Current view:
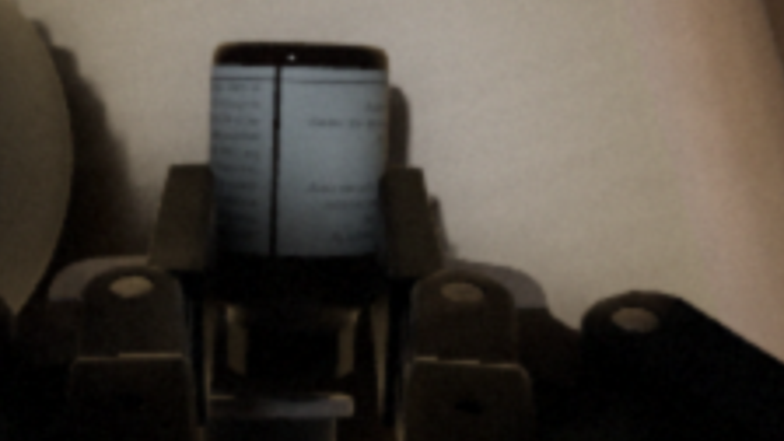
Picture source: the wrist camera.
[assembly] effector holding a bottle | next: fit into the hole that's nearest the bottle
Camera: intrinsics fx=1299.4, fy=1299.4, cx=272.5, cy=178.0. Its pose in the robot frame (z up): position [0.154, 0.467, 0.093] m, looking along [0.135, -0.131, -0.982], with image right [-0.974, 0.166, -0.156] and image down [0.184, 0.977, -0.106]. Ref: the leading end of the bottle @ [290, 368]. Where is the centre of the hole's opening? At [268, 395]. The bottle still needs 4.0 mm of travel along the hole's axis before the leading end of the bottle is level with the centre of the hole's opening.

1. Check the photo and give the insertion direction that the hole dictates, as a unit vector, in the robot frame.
[0.19, 0.98, 0.01]
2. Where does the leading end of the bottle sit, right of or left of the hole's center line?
Right
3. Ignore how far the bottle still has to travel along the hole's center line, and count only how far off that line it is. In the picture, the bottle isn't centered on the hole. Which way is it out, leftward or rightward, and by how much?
Rightward, 3 mm
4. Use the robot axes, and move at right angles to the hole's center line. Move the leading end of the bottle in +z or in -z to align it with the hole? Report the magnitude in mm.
Unclear from this view: somewhere between 3 mm -z and 10 mm +z. A closer look or another angle would help.
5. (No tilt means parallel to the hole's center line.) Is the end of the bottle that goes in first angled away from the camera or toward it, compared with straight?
away
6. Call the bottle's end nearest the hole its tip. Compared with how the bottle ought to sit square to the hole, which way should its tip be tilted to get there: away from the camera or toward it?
Toward it
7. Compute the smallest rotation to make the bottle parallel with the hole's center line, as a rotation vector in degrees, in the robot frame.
[10, -2, 2]
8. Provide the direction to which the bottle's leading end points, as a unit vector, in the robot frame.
[0.22, 0.96, -0.17]
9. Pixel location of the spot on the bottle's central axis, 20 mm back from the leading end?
[294, 232]
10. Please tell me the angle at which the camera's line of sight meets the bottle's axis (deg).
78
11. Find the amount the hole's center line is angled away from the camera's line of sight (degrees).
87
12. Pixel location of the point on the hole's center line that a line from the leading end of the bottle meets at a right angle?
[269, 367]
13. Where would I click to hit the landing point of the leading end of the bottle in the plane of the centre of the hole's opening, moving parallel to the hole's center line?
[289, 395]
